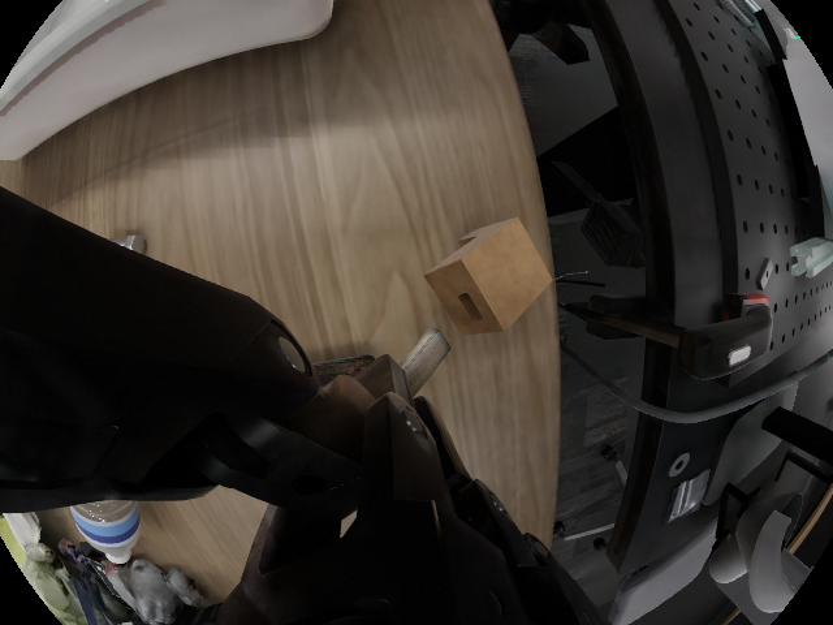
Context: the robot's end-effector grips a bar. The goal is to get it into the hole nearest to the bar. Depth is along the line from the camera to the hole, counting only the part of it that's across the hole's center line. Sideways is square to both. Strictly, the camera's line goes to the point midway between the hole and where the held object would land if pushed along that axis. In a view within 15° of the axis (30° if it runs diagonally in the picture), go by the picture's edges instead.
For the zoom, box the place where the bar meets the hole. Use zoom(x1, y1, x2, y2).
zoom(360, 260, 500, 400)
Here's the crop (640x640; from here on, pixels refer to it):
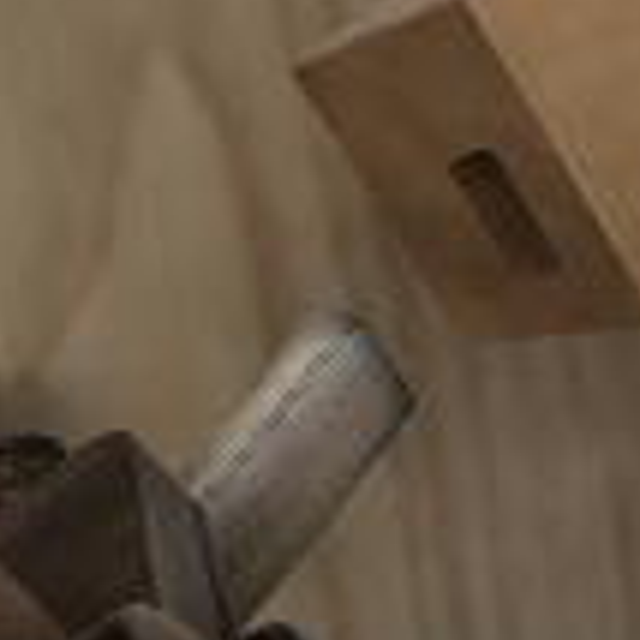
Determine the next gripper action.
Swing the bar's back end 9° up in the image, pivoting on its leading end. Roll it 11° counterclockwise, as seen from its back end. Shift the bar 1.0 mm up in the image and 9.5 mm closer to the camera. Then slide it straight in.
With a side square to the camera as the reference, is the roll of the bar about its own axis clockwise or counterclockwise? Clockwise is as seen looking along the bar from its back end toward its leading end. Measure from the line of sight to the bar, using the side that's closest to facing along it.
clockwise
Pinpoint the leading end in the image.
[367, 355]
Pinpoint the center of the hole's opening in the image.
[504, 215]
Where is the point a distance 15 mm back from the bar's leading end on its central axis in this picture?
[237, 518]
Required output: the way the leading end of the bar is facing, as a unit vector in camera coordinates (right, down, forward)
[0.59, -0.67, 0.45]
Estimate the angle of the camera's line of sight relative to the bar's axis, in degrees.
64°
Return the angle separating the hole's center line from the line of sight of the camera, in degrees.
57°
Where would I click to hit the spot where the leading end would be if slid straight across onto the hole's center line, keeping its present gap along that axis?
[406, 301]
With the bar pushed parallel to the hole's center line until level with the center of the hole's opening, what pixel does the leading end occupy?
[459, 273]
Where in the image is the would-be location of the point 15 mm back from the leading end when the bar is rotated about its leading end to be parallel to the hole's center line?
[210, 492]
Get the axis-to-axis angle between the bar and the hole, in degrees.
9°
